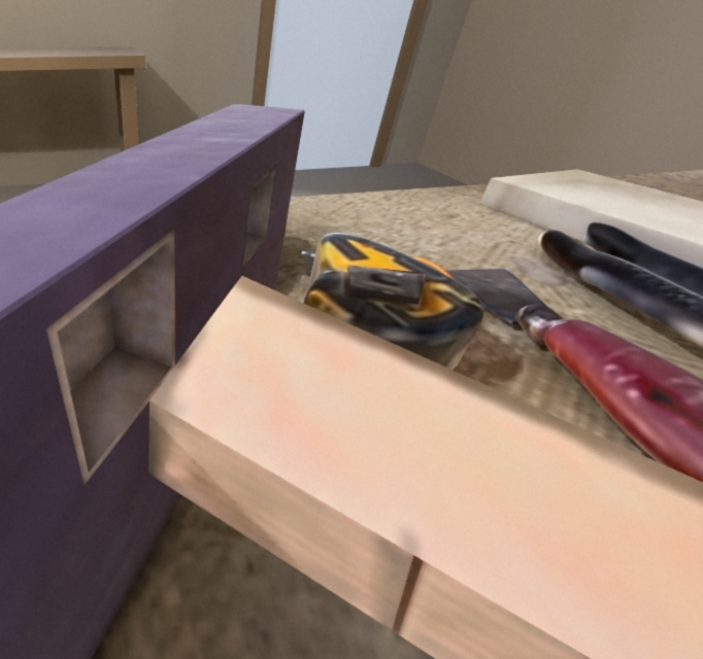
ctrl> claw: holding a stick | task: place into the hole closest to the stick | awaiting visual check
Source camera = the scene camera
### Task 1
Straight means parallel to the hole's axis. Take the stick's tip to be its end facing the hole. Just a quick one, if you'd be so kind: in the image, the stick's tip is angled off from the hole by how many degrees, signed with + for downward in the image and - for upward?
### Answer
-9°
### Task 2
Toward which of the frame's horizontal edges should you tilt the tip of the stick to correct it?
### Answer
Toward the bottom edge
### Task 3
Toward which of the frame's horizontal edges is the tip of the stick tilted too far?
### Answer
Toward the top edge
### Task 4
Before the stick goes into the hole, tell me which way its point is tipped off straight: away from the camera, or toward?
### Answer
Toward
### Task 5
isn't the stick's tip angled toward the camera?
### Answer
yes
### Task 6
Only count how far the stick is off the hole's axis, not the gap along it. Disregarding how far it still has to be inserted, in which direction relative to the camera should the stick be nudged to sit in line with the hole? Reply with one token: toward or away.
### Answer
away
